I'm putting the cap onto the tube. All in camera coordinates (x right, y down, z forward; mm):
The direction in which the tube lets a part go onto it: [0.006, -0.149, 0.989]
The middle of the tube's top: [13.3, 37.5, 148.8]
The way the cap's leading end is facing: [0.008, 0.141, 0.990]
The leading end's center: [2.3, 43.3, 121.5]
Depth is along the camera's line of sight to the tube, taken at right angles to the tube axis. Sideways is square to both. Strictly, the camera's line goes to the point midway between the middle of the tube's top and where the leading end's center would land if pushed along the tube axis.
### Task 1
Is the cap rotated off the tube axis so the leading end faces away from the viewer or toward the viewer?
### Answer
away
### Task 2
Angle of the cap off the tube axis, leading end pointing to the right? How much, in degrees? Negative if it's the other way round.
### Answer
-2
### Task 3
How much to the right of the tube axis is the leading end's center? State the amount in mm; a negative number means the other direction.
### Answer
-10.9
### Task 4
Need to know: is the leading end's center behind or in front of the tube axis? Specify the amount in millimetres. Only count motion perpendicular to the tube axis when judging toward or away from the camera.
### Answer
behind, 0.5 mm
